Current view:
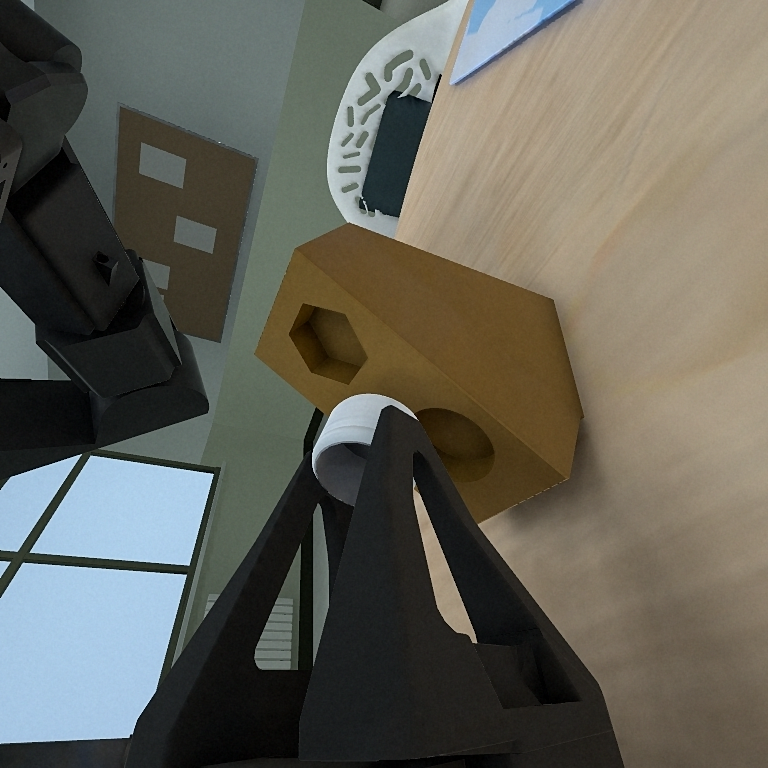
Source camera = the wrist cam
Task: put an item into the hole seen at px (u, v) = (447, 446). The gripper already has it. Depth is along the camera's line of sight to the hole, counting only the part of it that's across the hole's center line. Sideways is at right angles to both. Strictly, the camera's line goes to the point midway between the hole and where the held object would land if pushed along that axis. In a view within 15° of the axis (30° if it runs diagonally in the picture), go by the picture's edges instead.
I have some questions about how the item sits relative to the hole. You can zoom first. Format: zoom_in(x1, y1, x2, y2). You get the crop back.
zoom_in(310, 300, 620, 610)
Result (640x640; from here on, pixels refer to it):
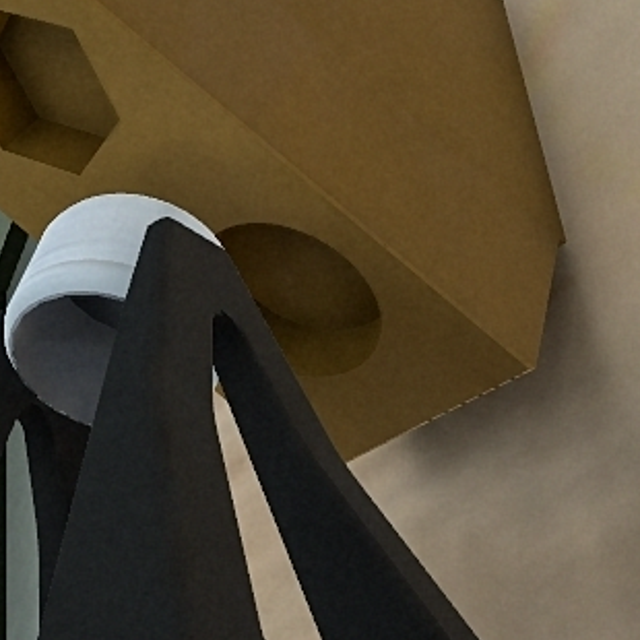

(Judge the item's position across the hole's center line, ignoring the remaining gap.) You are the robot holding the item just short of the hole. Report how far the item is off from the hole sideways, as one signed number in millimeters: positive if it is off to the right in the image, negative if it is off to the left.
-23.9 mm

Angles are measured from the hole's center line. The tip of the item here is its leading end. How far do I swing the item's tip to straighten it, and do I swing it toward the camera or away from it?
6°, toward the camera

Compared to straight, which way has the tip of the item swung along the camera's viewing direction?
Away from the camera

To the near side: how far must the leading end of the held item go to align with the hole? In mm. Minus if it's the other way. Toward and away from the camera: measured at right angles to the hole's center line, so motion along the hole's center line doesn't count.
-5.3

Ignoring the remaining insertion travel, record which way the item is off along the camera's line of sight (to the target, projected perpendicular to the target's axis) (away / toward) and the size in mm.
Toward, 5.3 mm

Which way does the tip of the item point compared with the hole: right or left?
Left
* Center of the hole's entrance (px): (283, 303)
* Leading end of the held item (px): (138, 267)
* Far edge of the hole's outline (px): (245, 353)
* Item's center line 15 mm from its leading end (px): (116, 333)
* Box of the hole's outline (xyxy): [194, 223, 381, 376]
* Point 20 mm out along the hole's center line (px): (240, 383)
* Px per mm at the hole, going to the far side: 3.9
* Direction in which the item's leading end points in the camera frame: [0.21, -0.57, 0.80]
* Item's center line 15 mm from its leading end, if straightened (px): (92, 327)
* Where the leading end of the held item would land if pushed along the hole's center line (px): (180, 212)
